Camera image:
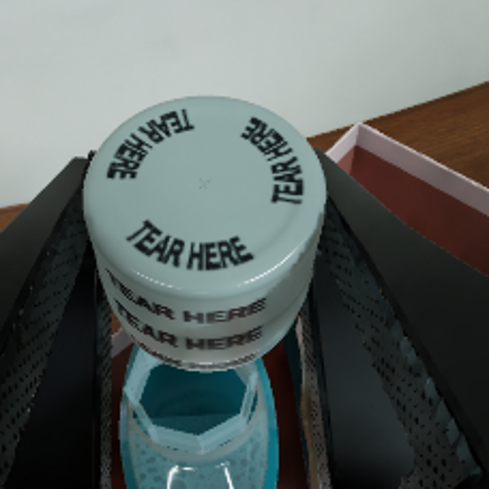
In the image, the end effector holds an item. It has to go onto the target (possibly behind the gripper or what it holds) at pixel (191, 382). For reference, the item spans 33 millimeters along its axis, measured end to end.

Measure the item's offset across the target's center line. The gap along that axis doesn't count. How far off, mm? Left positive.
-5 mm
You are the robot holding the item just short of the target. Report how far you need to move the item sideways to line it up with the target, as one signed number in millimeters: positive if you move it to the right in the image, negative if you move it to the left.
-5 mm
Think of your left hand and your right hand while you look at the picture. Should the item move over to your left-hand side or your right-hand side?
It should move over to the left-hand side.
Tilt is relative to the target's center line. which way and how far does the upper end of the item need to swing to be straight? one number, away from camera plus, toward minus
+6°
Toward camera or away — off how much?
7 mm away from the camera.
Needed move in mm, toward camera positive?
7 mm
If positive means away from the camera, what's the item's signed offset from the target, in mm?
+7 mm
